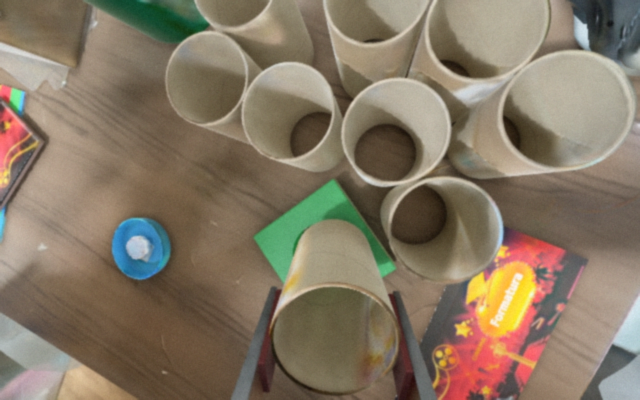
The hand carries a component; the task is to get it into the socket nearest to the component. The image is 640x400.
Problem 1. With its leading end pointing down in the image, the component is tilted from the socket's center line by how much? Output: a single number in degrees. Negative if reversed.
-10.2
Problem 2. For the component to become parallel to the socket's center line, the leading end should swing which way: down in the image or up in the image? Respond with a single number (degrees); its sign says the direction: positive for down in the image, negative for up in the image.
10.2
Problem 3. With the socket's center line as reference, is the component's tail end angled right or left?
Right
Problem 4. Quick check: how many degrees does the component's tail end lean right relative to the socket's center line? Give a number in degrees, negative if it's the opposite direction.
8.2
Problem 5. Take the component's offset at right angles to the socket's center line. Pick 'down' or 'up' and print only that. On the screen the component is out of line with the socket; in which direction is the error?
up
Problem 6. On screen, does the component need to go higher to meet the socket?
No
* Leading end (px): [333, 254]
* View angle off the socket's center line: 17.5°
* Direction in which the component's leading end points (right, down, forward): [0.05, -0.22, 0.98]
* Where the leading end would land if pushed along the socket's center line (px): [336, 248]
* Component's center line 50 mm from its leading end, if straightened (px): [322, 274]
